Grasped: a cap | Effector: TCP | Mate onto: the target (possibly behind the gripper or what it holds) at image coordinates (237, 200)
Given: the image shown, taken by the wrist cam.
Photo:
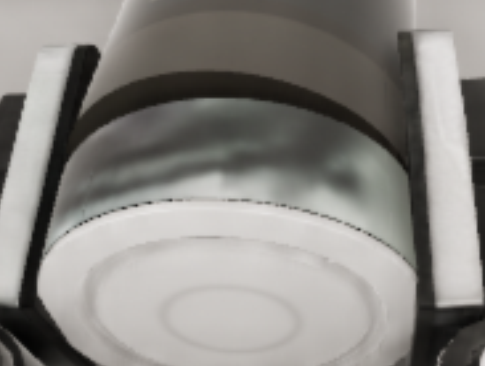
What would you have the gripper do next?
Swing the cap's rear end 5° left, pivoting on its leading end. Shift the cap 0.9 mm closer to the camera. Then guide it straight on.
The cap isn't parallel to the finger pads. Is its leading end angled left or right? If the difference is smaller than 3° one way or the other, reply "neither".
neither
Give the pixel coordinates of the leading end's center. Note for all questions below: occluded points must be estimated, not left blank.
x=237, y=222
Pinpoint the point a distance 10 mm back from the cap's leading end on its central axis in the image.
x=232, y=299
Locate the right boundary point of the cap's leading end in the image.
x=412, y=240
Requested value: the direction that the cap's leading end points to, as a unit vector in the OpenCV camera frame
[0.02, -0.65, 0.76]
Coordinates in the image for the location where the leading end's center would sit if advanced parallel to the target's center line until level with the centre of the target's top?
x=240, y=206
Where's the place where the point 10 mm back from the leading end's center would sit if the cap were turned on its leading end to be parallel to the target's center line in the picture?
x=223, y=297
